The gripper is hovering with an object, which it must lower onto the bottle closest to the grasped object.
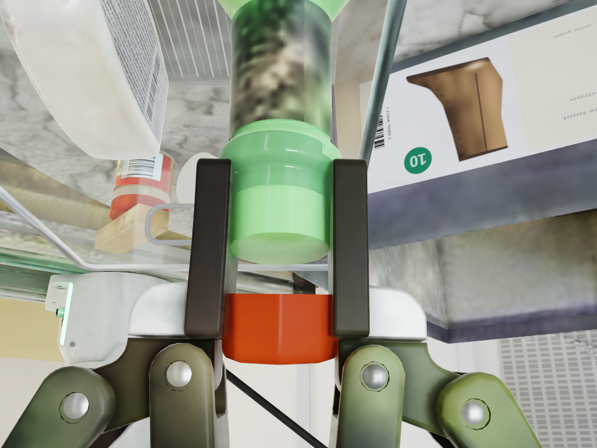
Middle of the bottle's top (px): [279, 250]
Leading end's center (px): [280, 293]
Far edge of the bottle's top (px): [279, 265]
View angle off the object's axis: 89.6°
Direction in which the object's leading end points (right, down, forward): [0.01, -0.99, 0.12]
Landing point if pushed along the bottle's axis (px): [281, 250]
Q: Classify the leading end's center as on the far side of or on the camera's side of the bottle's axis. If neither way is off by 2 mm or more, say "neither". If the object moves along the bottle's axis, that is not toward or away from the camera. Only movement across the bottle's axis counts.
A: neither
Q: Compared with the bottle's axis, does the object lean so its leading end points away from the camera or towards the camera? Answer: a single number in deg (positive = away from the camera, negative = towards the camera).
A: -14.8
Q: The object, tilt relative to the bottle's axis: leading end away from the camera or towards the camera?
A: Towards
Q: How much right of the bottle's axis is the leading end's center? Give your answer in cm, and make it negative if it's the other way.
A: 0.04
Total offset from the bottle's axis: 0.04 cm
